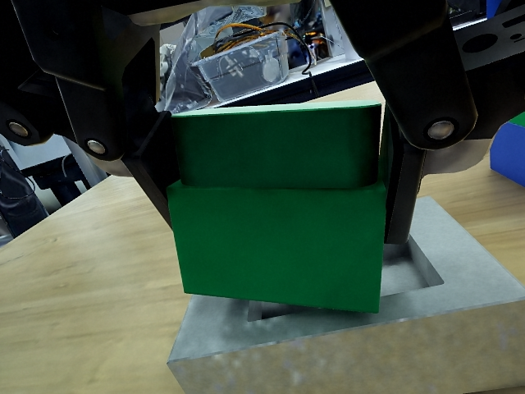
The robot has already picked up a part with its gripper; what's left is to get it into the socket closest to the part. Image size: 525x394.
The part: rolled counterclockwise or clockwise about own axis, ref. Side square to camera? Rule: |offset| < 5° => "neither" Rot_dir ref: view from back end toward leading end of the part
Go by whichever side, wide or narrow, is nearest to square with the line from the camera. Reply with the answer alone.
clockwise
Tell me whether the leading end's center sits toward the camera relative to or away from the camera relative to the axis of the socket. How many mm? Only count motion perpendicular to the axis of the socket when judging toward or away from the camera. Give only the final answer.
toward, 5 mm
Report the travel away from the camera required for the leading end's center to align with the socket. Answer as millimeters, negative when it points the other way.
5
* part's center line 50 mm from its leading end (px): (274, 135)
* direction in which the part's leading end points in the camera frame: [0.07, 0.94, 0.33]
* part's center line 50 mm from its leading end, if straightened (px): (235, 145)
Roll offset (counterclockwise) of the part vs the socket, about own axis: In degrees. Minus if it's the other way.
-10
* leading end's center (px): (282, 275)
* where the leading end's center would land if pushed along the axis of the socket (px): (288, 293)
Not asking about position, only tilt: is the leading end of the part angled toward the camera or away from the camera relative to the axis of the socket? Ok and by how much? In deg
toward, 4°
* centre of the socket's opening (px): (332, 271)
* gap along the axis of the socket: 9 mm
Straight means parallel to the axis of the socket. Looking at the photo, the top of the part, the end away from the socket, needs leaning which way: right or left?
left
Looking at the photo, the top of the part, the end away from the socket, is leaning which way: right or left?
right
